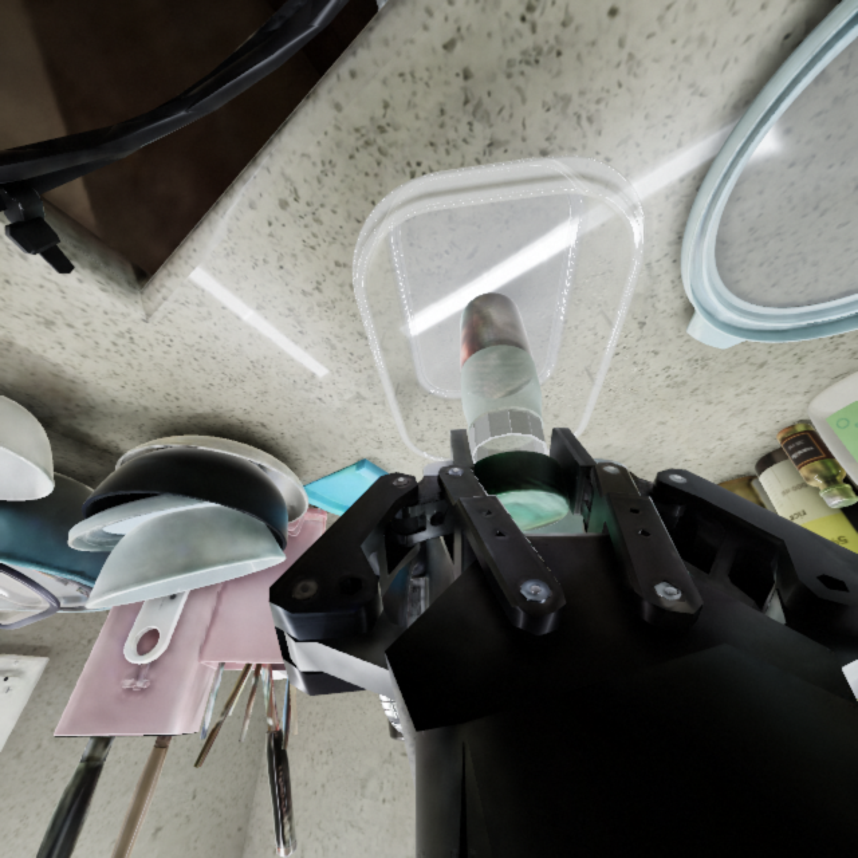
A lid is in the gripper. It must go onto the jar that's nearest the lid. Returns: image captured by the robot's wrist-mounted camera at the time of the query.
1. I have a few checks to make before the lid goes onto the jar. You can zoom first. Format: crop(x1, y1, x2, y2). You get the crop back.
crop(450, 380, 640, 570)
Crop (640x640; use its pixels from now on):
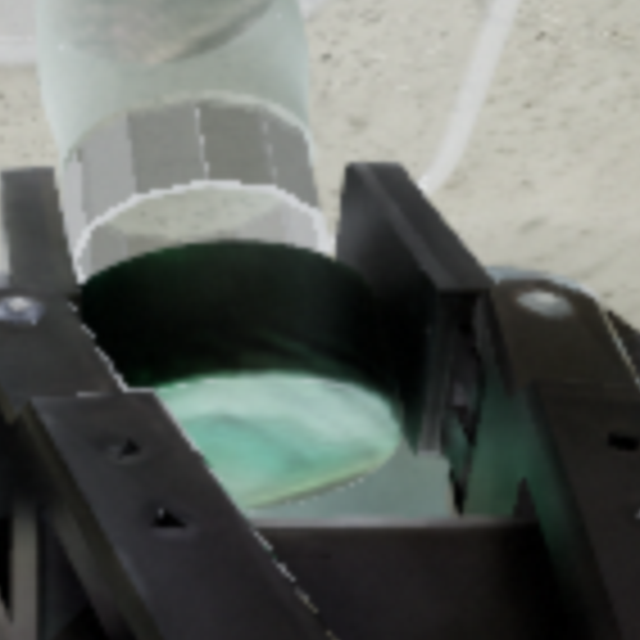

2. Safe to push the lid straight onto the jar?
No. Move the lid 8.5 mm further from the camera. Then slide it straight on.
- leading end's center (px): (209, 326)
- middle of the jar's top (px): (198, 255)
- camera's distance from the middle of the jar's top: 18.2 cm
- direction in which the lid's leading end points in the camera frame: [0.01, -0.80, 0.60]
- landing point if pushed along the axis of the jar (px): (194, 222)
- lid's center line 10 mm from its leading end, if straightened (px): (220, 397)
